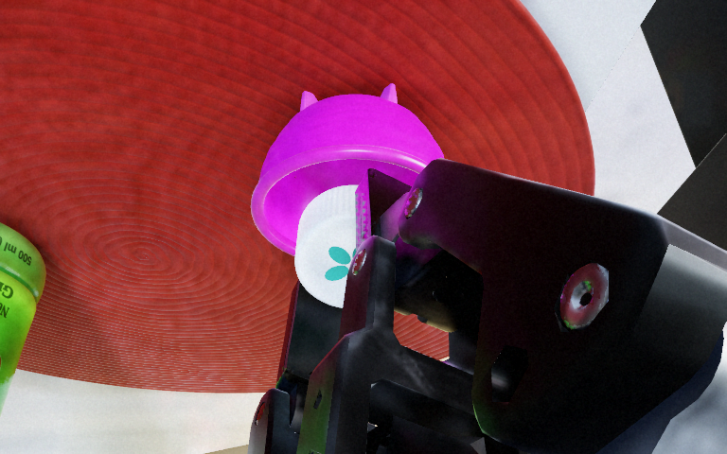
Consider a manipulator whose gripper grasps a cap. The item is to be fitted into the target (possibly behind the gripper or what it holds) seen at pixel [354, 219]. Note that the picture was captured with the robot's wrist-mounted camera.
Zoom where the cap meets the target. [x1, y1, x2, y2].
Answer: [180, 30, 540, 390]
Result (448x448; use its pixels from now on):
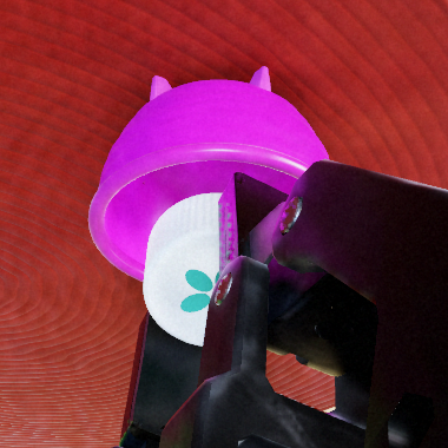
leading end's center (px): (215, 250)
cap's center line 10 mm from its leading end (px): (215, 276)
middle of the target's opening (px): (218, 236)
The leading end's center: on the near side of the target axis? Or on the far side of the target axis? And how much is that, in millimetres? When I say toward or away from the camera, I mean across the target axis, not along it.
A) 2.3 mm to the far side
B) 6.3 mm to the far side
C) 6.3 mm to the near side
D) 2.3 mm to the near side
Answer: C
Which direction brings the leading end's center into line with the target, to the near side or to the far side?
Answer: far side
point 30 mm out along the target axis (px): (216, 355)
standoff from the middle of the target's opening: 8.0 mm
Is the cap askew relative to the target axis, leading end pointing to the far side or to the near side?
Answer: far side
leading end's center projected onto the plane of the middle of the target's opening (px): (216, 220)
